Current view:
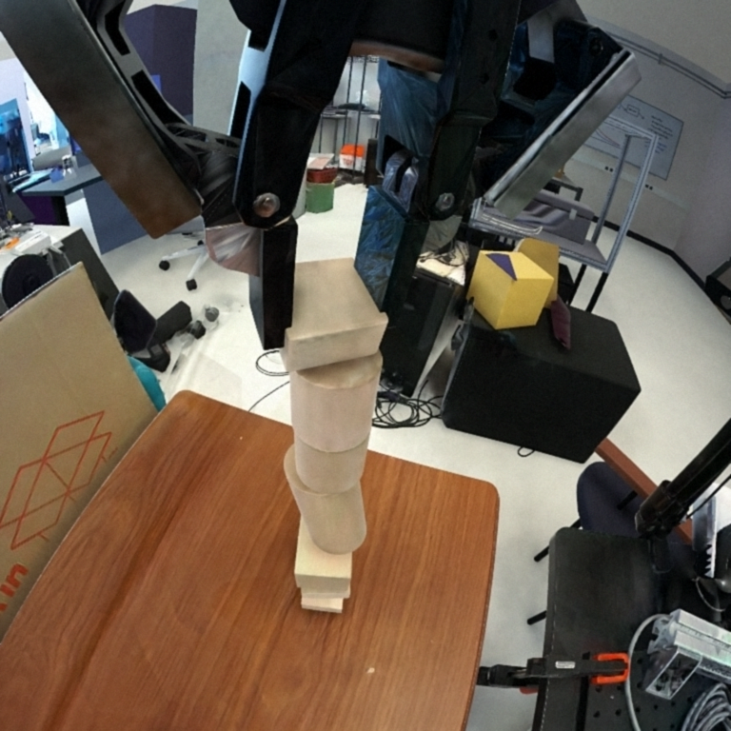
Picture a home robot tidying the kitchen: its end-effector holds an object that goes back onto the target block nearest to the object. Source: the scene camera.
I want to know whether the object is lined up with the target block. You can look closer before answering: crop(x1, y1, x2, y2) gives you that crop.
crop(200, 240, 440, 480)
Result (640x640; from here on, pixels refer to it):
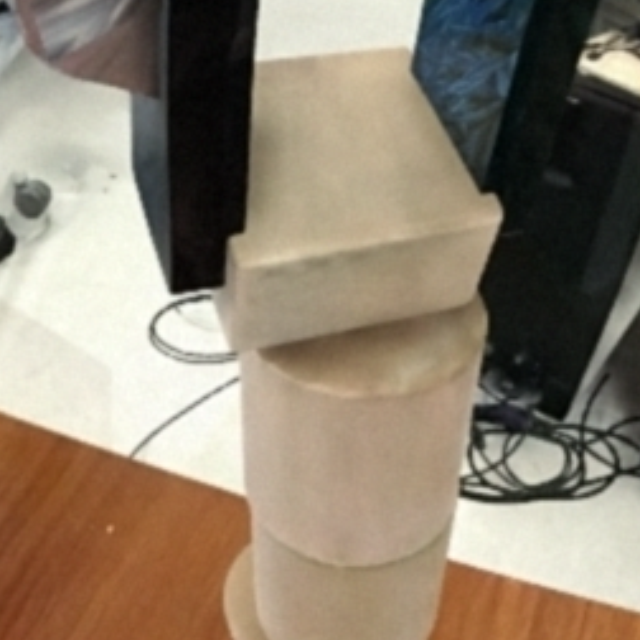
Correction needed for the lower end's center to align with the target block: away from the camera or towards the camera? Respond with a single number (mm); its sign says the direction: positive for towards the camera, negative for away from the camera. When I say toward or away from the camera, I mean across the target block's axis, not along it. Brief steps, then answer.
Lower end at (317, 232), target block at (363, 305)
Gap along the axis ≈ 4.6 mm
Pushed straight on, it lands at (315, 263)
Its miss has a component of 39.2 px away from the camera
Scale that way ≈ 5.3 px/mm
Offset = 39.2 / 5.3 = 7.4 mm
=> 7.4
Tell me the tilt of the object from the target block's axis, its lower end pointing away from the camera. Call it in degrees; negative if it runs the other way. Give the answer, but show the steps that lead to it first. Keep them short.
If it were straight, the object would be seen about 55° from end-on
It's seen about 43° from end-on
Its rear end leans 55 - 43 = 12° towards the camera, so its lower end points away from the camera
=> 12
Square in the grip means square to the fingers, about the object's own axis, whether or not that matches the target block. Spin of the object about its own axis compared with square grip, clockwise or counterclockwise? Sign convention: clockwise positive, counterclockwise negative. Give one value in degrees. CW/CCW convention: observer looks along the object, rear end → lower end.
-1
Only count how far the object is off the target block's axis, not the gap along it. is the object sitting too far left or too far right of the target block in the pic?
too far left
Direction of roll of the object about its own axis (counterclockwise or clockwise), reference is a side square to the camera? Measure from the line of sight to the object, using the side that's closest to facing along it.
Counterclockwise
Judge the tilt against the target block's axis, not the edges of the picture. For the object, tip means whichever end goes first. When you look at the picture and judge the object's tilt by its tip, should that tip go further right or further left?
The tip should go further right.
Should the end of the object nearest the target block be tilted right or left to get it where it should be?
right
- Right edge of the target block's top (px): (489, 313)
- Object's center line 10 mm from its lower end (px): (327, 170)
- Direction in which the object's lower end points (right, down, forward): [-0.21, 0.60, 0.77]
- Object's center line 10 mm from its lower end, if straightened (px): (320, 159)
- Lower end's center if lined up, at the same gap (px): (366, 273)
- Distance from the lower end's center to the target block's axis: 9.4 mm
